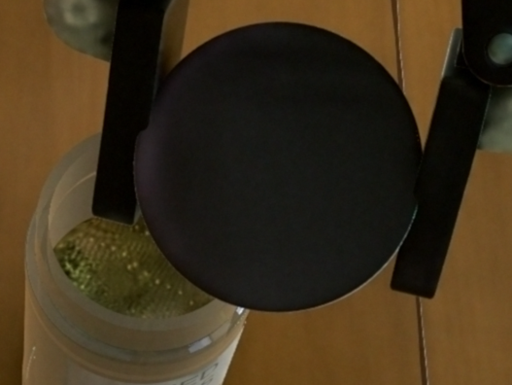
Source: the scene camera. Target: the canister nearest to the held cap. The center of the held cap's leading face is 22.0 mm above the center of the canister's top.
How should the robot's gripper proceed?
Swing the held cap's back end 6 degrees right and 24 degrees away from the camera, pivoting on its leading end. Move the held cap 18.4 mm left and 4.6 mm toward the camera. Then slide it straight on.
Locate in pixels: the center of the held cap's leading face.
[281, 173]
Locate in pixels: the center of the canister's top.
[150, 224]
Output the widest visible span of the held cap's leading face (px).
280
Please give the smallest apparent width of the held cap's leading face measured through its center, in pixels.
276
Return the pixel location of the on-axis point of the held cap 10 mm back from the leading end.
[277, 168]
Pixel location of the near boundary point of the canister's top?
[120, 327]
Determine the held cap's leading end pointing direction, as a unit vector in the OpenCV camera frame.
[0.07, -0.04, 1.00]
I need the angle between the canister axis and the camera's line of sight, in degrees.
25
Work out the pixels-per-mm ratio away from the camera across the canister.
5.4
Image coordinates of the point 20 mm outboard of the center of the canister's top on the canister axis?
[160, 172]
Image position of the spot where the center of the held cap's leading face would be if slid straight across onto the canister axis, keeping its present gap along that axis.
[161, 166]
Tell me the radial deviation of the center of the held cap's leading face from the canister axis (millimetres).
19.0
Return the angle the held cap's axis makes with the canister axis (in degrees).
25
